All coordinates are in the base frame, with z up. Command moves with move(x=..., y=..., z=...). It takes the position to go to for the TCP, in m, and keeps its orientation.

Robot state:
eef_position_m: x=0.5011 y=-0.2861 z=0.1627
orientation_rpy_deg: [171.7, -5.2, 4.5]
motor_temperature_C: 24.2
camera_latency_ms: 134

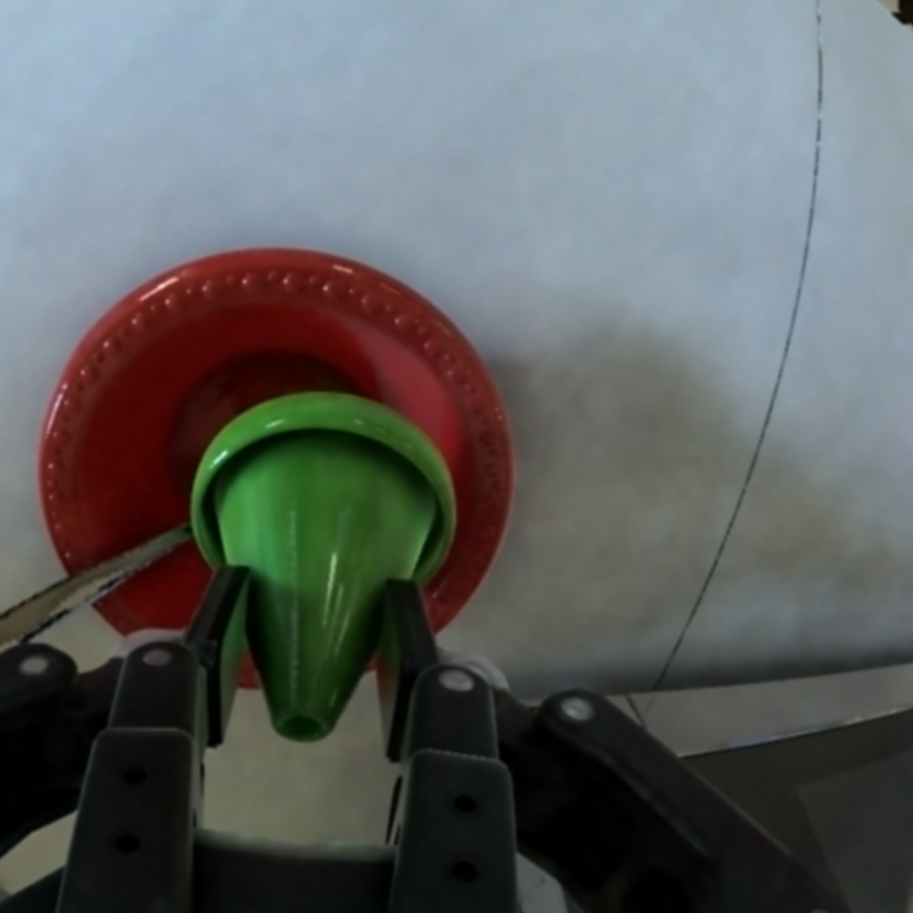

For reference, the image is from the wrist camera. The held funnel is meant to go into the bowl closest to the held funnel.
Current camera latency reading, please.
134 ms

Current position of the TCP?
x=0.5011 y=-0.2861 z=0.1627

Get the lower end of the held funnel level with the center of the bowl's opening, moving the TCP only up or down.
move(x=0.5011, y=-0.2861, z=0.1507)
